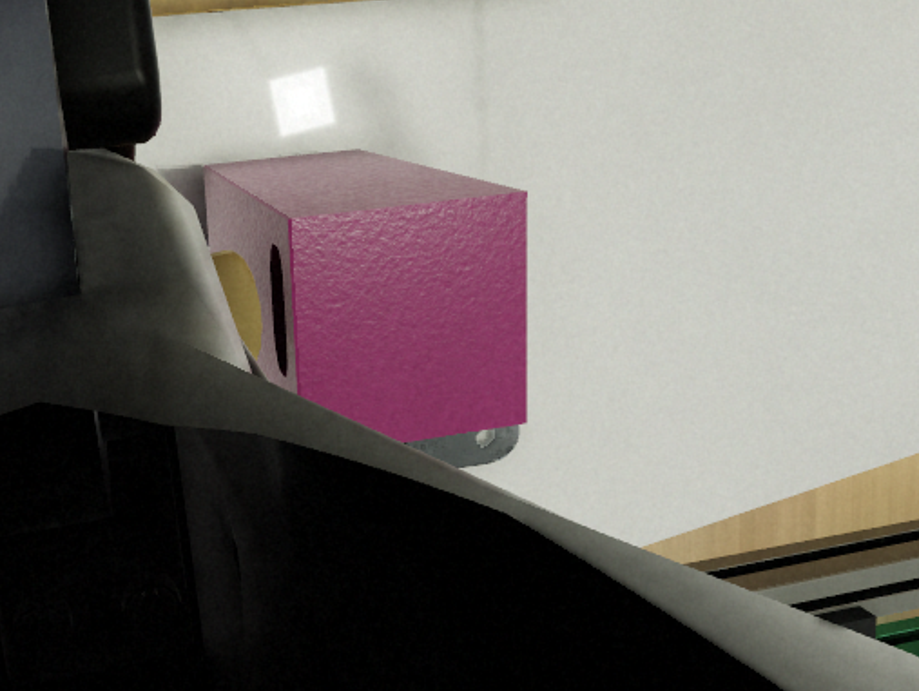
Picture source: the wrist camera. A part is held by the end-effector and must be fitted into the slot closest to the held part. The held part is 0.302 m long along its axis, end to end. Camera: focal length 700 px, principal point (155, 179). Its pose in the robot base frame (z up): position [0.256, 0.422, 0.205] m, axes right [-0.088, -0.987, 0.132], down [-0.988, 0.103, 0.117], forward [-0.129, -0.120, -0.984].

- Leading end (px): (257, 309)
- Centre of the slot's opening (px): (278, 310)
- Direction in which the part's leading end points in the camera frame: [0.99, -0.13, 0.09]
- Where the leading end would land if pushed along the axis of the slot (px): (282, 306)
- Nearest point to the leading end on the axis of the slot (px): (254, 313)
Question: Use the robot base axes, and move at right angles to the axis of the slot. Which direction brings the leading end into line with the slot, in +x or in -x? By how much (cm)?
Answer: 0.17 cm -x
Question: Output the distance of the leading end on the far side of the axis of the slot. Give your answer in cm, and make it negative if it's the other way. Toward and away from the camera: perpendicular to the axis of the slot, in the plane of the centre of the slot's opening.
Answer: -0.33
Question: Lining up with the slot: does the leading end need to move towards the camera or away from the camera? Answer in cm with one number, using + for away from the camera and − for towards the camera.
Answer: +0.33
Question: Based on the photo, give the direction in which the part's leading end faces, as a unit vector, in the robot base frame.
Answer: [0.03, -1.00, 0.02]
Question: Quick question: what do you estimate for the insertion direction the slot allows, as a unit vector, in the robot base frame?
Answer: [0.00, -1.00, 0.00]
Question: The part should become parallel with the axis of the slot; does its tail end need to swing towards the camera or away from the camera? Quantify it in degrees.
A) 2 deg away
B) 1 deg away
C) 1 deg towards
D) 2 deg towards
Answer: D
